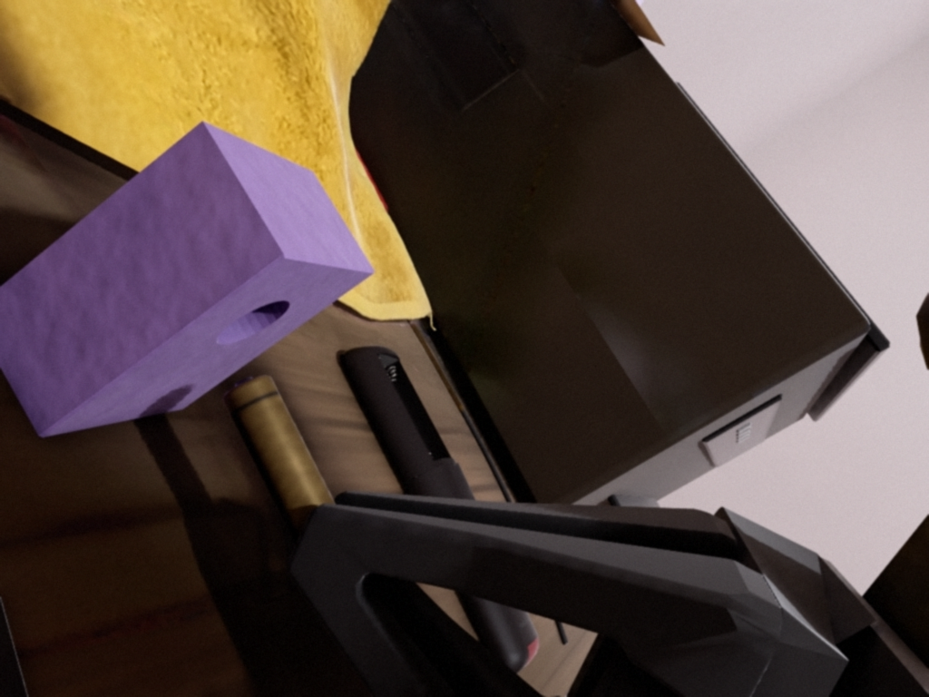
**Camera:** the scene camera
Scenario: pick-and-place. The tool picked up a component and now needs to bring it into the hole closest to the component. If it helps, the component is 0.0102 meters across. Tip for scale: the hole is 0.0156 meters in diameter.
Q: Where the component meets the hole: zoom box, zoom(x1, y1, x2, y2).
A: zoom(80, 250, 360, 530)
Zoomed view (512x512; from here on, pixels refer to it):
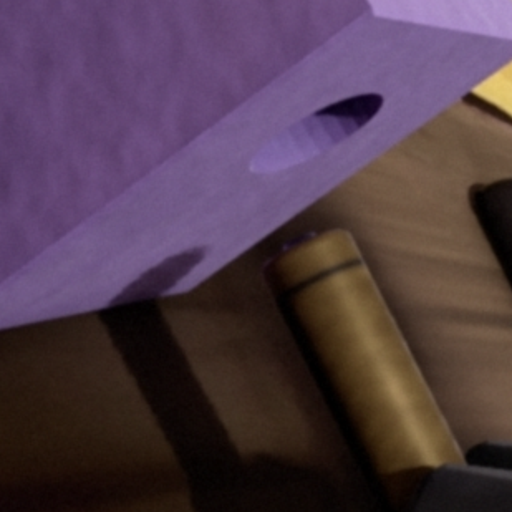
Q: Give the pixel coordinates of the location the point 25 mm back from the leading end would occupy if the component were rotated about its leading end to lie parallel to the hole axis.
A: x=414, y=435
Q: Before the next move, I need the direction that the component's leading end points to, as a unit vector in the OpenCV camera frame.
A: [-0.47, -0.88, 0.08]
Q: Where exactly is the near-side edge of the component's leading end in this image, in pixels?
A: x=293, y=233
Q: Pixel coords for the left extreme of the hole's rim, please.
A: x=250, y=169
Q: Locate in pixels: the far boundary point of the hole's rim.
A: x=325, y=150
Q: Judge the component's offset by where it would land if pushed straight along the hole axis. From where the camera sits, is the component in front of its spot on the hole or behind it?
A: behind
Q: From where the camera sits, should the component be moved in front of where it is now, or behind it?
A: in front
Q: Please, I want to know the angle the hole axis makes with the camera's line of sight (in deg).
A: 75°
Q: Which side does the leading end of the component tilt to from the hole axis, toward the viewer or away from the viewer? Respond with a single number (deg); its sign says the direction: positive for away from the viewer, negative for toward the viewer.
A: -1
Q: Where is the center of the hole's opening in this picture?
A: x=317, y=133
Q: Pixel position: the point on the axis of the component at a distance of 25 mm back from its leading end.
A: x=401, y=443
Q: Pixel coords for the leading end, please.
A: x=298, y=240
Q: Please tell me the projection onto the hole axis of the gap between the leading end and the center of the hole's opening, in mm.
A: 8 mm
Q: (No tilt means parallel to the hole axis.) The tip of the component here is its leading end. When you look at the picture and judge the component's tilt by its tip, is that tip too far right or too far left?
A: The tip is too far right.
